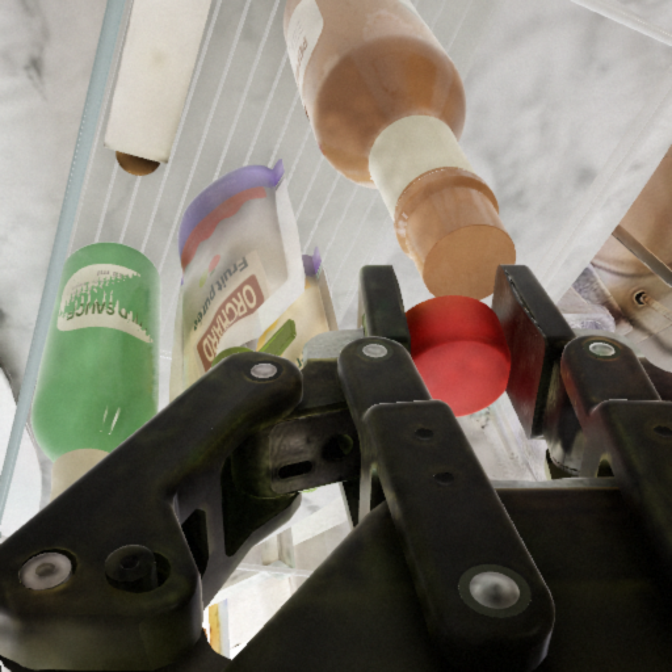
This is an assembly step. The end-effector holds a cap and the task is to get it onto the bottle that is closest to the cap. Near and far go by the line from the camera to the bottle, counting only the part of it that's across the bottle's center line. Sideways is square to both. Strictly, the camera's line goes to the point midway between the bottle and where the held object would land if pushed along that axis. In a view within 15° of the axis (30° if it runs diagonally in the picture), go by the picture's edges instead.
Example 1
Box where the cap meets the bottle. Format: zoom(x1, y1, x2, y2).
zoom(250, 160, 570, 480)
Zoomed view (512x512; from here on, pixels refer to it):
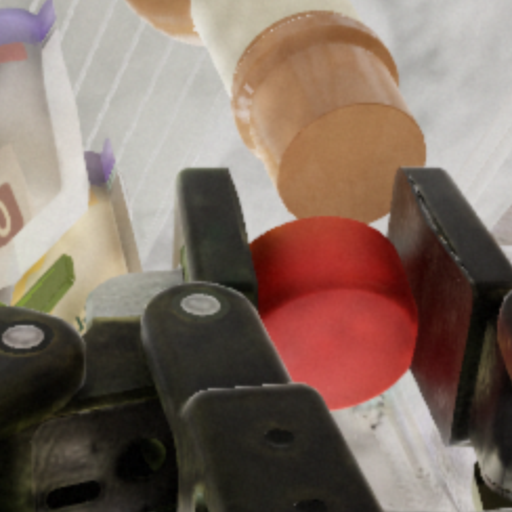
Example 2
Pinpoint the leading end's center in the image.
(312, 286)
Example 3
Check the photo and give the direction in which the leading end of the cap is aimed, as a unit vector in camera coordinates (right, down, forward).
[-0.03, -0.69, 0.72]
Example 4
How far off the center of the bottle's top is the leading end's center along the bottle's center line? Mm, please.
18.9 mm
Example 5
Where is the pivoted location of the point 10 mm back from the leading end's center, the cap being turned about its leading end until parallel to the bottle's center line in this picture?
(331, 335)
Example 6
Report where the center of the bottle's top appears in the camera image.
(351, 169)
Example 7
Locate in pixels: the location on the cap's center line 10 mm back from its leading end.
(322, 339)
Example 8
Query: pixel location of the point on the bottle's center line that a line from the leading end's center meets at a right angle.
(390, 249)
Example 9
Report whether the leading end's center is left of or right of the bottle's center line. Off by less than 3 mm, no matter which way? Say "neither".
Left
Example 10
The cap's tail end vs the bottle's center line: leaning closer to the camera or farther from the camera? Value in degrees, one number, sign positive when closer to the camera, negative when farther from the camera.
0
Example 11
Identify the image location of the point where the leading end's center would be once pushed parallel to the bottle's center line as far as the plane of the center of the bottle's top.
(280, 204)
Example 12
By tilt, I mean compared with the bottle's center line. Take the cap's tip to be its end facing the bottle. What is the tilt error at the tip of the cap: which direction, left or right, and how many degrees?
Right, 8°
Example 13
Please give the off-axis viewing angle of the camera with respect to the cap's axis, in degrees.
45
